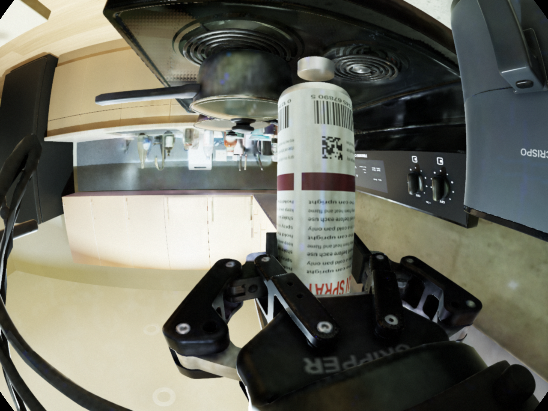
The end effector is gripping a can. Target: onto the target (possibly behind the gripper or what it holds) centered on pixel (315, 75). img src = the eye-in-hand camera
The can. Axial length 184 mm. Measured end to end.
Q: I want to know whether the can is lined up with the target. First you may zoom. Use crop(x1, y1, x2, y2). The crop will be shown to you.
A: crop(190, 10, 430, 250)
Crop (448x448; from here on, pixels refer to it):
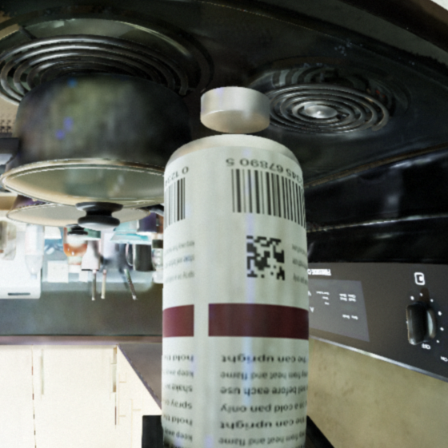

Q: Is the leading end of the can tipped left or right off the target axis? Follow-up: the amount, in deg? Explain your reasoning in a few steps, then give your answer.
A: Leading end at (232, 163)
50 mm back along its center line: (235, 288)
If it were straight, that would be at (228, 289)
The difference has a component of 7.3 px right
At about 2.66 px/mm, that's 7.3 / 2.66 = 2.7 mm
Its back end leans asin(2.7 / 50) = 3° that way, so its leading end points left
Answer: Left, 3°

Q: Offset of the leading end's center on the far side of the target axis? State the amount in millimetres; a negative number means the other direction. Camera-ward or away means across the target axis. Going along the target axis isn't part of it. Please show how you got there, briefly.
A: Leading end at (232, 163), target at (235, 123)
Gap along the axis ≈ 14.2 mm
Pushed straight on, it lands at (233, 130)
Its miss has a component of 7.4 px to the far side
Scale that way ≈ 0.88 px/mm
Offset = 7.4 / 0.88 = 8.4 mm
Answer: 8.4

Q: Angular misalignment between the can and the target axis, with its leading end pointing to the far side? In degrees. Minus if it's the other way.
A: 10
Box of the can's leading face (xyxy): [168, 132, 297, 187]
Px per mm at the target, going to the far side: 0.9
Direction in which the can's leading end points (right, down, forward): [0.01, -1.00, -0.03]
